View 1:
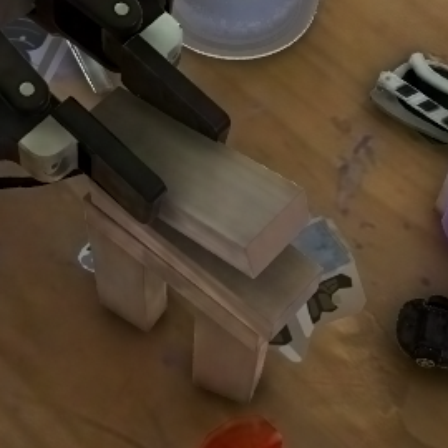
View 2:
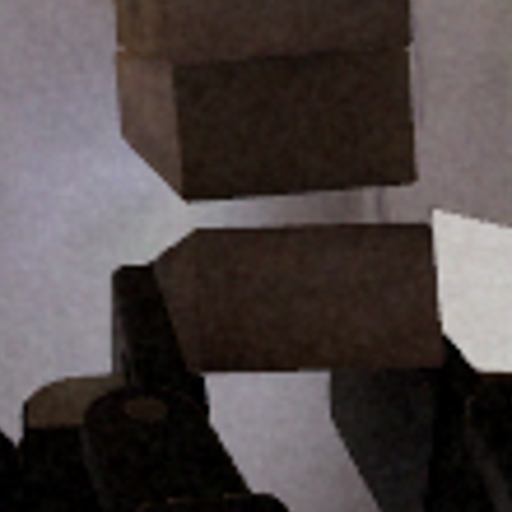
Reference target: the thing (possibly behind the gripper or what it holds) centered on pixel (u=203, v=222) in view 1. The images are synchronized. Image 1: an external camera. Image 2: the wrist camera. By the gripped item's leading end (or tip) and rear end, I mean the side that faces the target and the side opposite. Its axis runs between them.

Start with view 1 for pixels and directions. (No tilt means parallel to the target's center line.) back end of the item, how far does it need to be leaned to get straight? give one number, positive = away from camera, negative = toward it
-8°
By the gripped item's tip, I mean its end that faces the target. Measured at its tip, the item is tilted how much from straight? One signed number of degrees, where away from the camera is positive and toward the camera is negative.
-8°
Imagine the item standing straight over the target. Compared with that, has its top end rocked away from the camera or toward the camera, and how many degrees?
Away from the camera, 8 degrees.
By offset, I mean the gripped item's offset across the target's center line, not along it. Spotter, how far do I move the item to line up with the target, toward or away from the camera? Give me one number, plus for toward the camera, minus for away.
+2.9 mm
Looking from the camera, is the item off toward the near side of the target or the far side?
Far side
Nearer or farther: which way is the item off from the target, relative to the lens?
Farther
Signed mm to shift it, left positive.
-5.3 mm
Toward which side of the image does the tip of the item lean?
Right
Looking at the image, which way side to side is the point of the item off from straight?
Right
